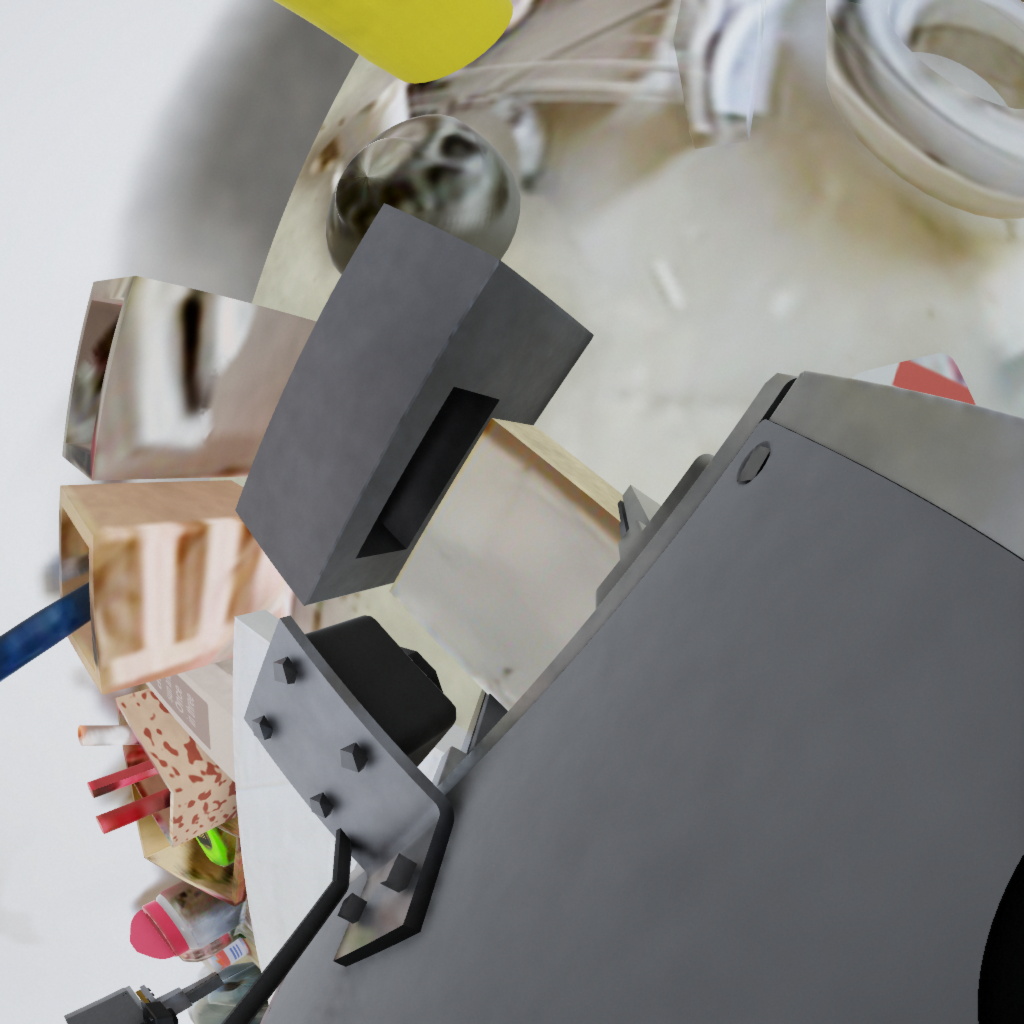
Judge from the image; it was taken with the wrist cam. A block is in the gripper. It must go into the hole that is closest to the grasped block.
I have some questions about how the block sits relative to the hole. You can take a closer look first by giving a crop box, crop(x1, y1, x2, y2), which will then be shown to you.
crop(240, 270, 620, 650)
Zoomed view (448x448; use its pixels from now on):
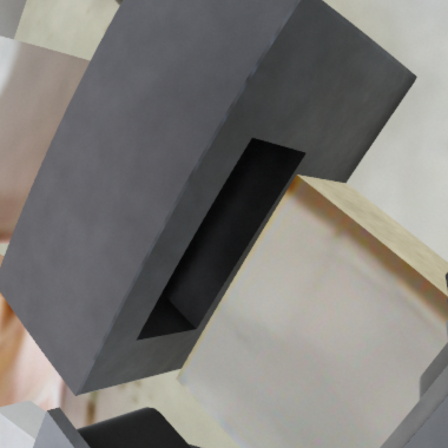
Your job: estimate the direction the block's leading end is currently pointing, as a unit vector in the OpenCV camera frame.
[-0.71, -0.62, 0.33]
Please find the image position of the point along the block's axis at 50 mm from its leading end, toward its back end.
(394, 403)
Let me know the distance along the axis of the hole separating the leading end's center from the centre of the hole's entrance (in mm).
17.4 mm
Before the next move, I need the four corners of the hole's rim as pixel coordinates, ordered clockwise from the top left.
(252, 137), (306, 152), (196, 329), (135, 340)
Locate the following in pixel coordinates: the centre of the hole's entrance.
(219, 246)
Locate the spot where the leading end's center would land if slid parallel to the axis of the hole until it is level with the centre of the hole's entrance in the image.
(220, 244)
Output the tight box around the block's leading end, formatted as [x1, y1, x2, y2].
[175, 174, 347, 378]
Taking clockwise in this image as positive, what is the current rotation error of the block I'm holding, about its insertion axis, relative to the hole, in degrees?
-2°
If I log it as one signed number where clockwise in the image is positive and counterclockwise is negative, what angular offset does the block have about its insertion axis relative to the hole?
-2°
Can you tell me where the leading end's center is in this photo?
(260, 281)
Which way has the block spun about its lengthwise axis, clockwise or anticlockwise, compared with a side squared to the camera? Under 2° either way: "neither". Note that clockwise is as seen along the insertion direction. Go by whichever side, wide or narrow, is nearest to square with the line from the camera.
Anticlockwise
